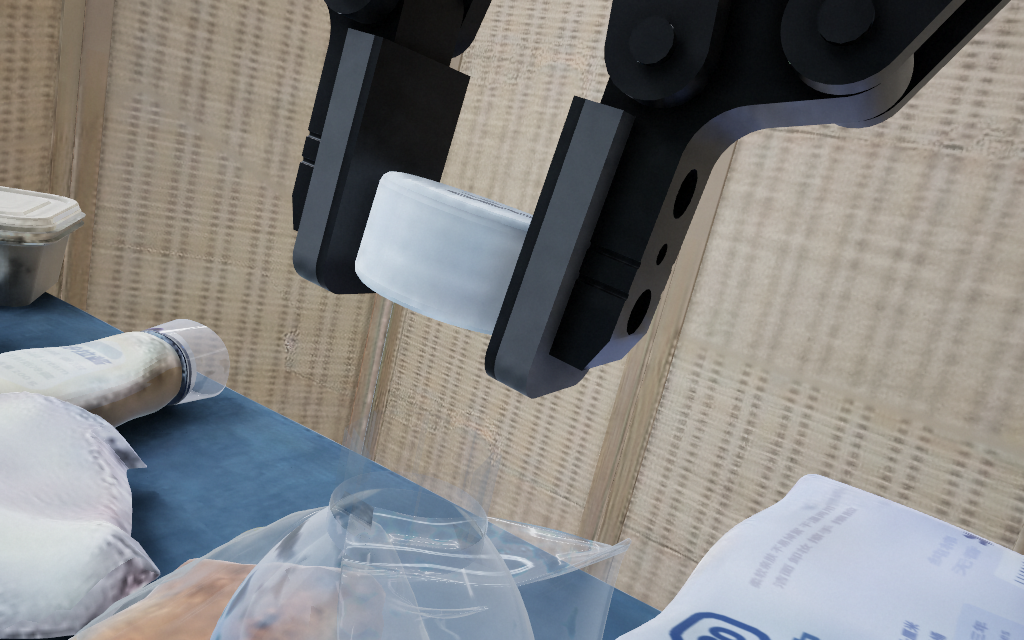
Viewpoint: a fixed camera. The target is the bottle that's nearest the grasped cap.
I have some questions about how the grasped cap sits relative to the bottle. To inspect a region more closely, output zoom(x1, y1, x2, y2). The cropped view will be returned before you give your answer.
zoom(240, 50, 690, 500)
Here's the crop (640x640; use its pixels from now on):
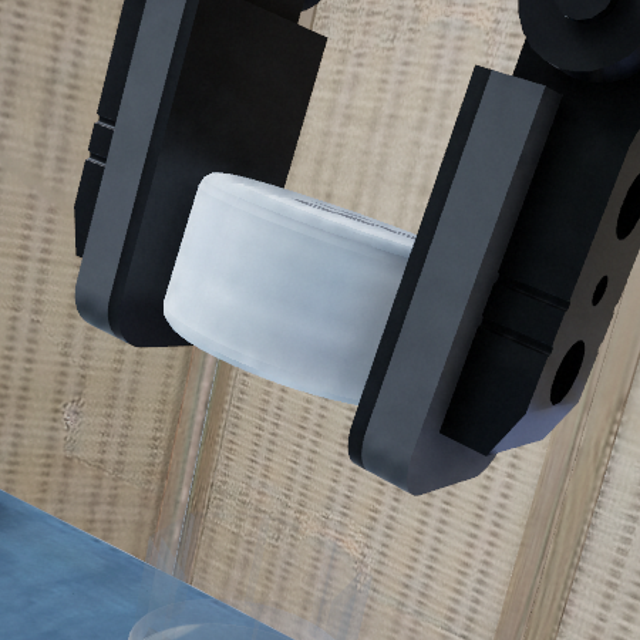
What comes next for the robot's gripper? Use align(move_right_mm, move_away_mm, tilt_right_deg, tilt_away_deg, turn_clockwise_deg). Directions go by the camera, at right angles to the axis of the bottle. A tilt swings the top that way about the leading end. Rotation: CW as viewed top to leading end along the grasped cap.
align(0.3, 0.2, -7, -1, 0)
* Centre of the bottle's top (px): (262, 555)
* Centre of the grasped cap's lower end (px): (299, 359)
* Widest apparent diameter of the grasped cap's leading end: 288 px
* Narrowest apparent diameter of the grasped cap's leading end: 59 px
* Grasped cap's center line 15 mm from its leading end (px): (344, 225)
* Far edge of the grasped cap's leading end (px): (304, 334)
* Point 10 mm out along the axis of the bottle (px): (279, 473)
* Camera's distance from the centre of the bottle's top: 11.7 cm
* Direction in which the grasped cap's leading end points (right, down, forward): [-0.33, 0.92, 0.20]
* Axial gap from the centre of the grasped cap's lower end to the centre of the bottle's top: 23.1 mm
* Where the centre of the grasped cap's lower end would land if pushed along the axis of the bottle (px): (259, 555)
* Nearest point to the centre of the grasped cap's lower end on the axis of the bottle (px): (302, 359)
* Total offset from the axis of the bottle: 0.3 mm
